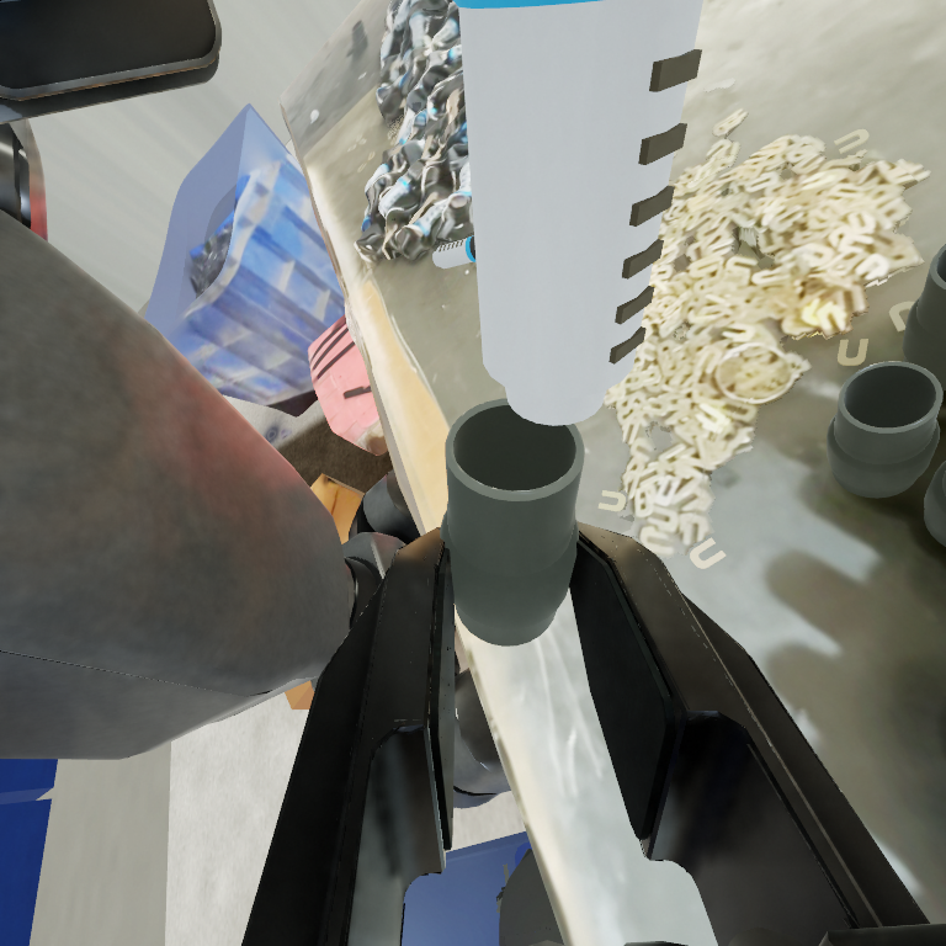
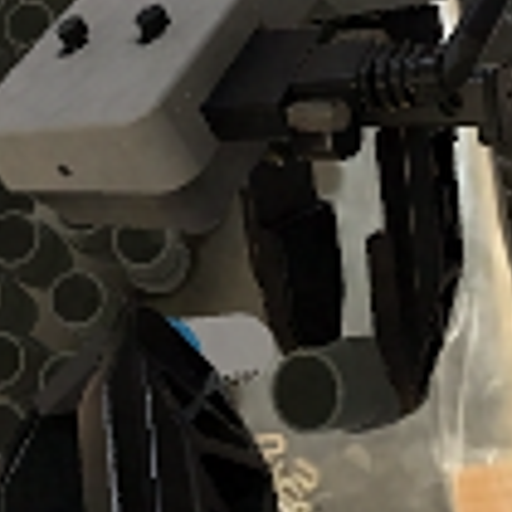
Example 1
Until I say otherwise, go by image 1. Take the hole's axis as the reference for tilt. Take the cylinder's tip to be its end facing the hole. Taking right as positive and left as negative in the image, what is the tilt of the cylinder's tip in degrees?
3°
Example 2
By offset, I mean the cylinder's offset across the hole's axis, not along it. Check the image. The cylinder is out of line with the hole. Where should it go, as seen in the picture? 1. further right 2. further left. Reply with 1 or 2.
2
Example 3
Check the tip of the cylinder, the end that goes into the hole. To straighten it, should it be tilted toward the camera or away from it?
Away from it
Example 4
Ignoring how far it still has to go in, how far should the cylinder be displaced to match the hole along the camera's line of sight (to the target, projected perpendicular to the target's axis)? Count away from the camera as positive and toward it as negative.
+11.5 mm
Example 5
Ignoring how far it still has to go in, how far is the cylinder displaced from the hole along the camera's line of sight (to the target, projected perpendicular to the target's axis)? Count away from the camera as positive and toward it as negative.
-11.5 mm
